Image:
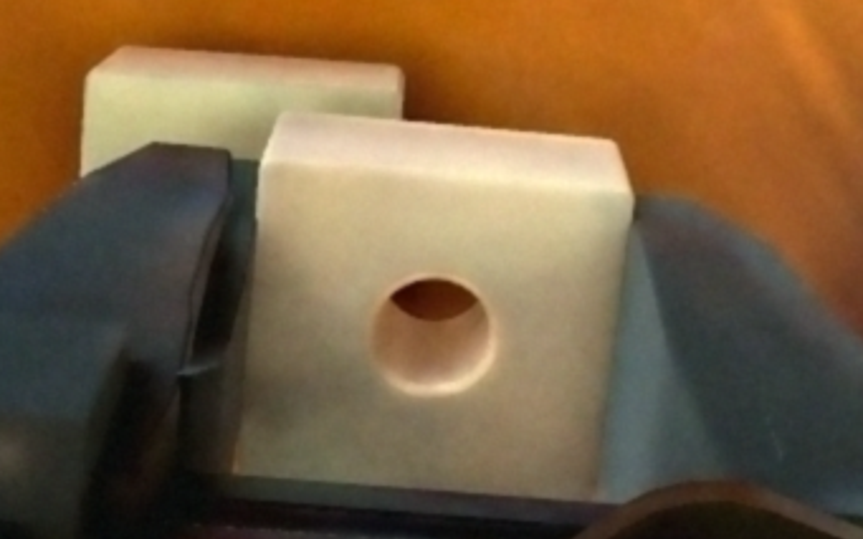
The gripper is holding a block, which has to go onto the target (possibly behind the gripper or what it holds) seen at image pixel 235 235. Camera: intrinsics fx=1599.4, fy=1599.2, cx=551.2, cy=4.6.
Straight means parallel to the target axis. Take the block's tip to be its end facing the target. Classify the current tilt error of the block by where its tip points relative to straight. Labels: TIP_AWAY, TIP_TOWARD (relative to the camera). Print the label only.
TIP_TOWARD

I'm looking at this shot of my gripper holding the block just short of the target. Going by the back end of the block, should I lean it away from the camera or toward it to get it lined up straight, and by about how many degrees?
Toward the camera, 6°

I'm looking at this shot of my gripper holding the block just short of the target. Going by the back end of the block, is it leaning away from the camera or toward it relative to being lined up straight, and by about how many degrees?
Away from the camera, 6°

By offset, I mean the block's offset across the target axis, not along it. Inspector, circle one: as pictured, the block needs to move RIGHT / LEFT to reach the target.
Left
